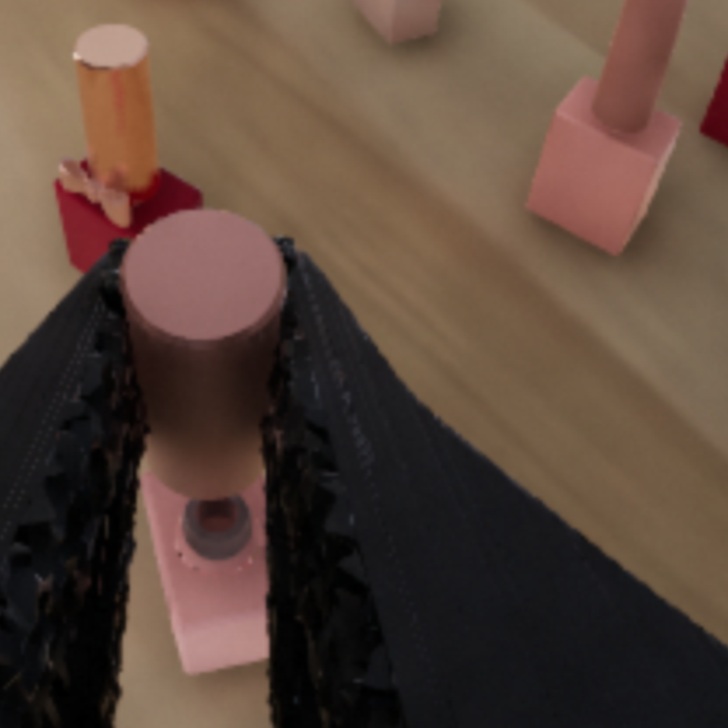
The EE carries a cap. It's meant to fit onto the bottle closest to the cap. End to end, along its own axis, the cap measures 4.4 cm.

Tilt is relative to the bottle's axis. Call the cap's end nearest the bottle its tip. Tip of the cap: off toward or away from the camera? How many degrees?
Away, 6°
